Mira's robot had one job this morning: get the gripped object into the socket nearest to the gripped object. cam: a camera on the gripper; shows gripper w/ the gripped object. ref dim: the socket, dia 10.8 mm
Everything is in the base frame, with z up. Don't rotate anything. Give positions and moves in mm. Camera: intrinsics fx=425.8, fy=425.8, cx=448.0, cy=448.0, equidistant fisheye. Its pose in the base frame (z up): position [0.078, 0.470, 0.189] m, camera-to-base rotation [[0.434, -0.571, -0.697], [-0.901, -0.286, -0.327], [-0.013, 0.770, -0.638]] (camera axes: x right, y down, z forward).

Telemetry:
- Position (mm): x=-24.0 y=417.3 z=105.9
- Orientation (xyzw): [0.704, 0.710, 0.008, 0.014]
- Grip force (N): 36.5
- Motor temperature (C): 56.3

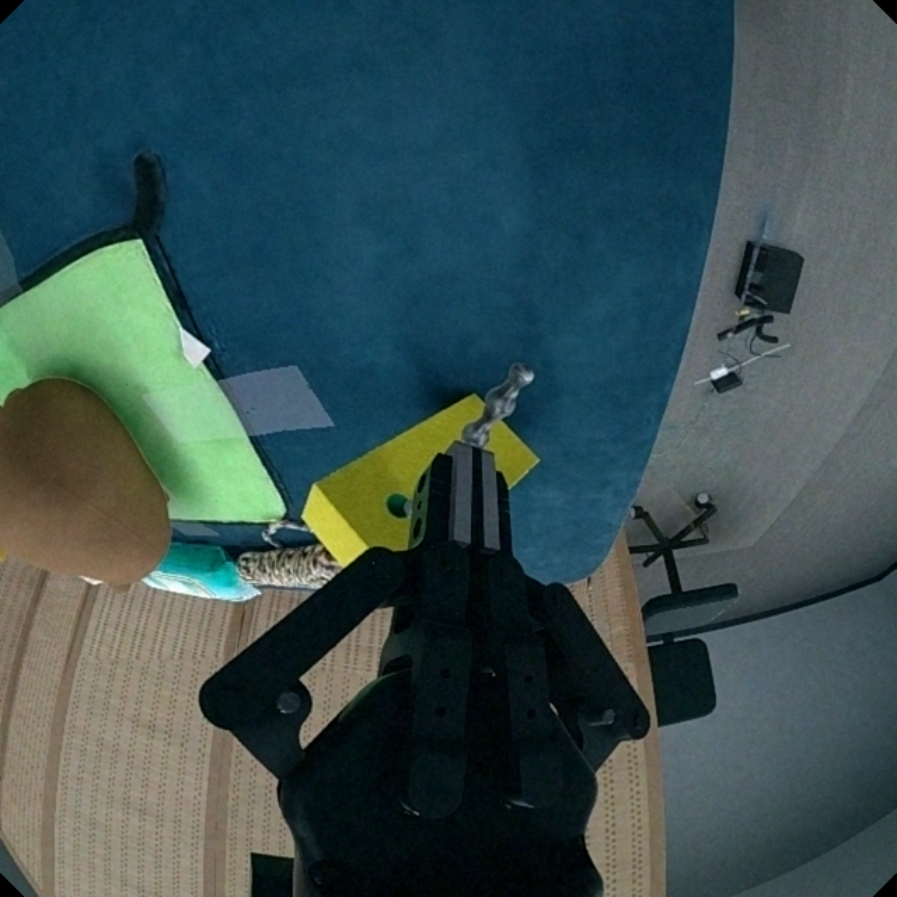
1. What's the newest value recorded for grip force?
36.5 N
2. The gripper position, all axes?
x=-24.0 y=417.3 z=105.9
